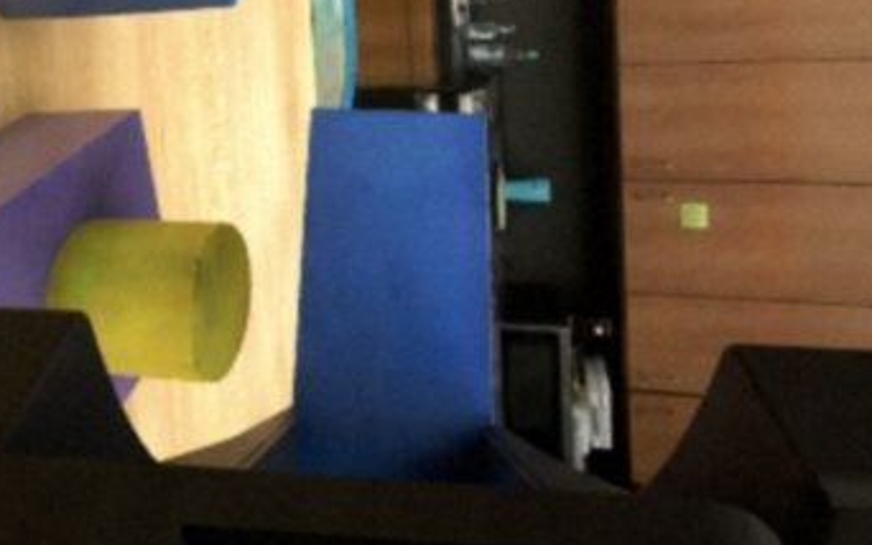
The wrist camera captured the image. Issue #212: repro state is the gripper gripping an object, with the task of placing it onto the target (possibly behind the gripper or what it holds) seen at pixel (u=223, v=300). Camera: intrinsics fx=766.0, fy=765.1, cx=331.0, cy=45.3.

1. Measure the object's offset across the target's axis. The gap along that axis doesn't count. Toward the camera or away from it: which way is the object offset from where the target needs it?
Toward
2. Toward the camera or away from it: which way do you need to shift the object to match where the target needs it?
Away
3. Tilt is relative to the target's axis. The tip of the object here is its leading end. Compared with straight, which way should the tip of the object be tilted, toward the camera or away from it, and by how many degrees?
Away from the camera, 12°
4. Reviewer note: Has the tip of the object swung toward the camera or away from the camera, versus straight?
The tip has swung 12° toward the camera.
